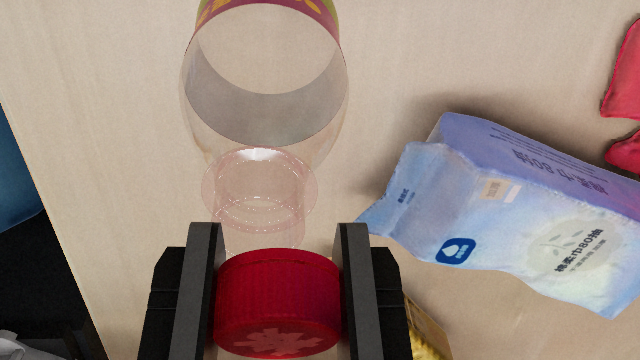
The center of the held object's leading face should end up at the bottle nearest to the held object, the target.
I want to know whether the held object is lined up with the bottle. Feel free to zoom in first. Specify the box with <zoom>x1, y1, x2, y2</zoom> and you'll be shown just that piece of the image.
<zoom>180, 120, 390, 330</zoom>
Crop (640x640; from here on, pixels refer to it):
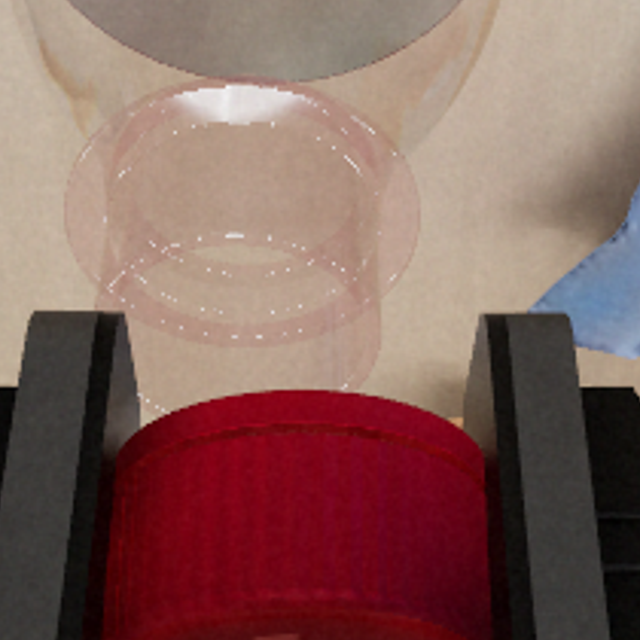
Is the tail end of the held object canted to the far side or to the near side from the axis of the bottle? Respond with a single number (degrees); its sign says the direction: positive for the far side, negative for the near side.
+15
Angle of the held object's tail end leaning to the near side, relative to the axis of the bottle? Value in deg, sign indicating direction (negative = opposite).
-15
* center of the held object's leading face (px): (301, 473)
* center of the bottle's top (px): (237, 340)
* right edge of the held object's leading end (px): (484, 475)
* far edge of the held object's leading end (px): (297, 544)
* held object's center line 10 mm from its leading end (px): (299, 596)
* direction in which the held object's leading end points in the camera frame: [-0.03, -0.82, 0.57]
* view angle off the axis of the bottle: 46°
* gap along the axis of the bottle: 14.3 mm
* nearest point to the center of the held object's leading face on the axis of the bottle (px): (232, 470)
